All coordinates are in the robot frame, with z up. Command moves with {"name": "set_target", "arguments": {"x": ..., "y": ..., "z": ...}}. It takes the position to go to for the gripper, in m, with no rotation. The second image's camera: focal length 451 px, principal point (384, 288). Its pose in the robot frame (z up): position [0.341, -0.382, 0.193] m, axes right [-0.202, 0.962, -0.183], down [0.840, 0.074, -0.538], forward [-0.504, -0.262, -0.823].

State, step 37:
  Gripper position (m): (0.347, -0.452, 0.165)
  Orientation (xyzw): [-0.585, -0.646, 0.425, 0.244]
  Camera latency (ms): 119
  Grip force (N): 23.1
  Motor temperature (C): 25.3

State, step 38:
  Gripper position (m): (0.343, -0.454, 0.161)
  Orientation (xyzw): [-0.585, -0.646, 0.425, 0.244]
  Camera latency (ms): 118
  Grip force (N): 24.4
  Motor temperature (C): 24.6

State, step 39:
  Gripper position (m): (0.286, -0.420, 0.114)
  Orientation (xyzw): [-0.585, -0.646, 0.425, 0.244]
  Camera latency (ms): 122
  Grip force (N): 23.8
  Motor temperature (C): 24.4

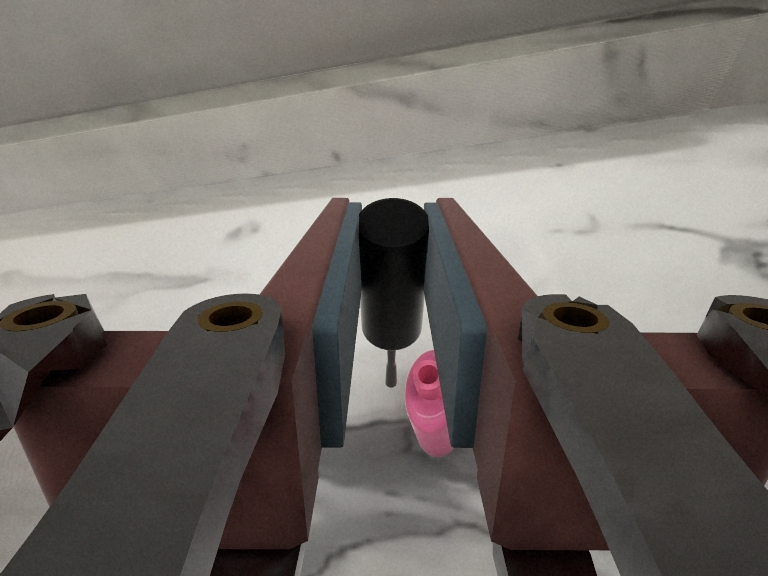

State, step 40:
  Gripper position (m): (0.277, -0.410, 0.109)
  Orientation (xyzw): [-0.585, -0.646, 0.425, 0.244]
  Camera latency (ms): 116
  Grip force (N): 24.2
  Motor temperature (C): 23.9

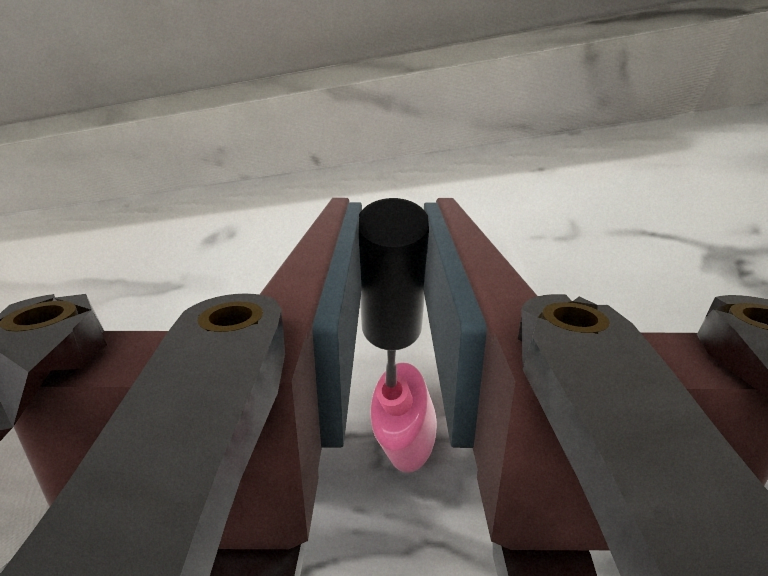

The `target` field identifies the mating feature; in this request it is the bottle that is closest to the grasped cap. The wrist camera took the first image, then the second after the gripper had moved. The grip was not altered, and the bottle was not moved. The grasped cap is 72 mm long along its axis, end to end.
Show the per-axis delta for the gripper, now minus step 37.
(-0.070, 0.042, -0.056)
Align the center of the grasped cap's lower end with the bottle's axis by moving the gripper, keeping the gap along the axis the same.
{"name": "set_target", "arguments": {"x": 0.279, "y": -0.410, "z": 0.109}}
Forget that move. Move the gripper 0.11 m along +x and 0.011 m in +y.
{"name": "set_target", "arguments": {"x": 0.387, "y": -0.399, "z": 0.109}}
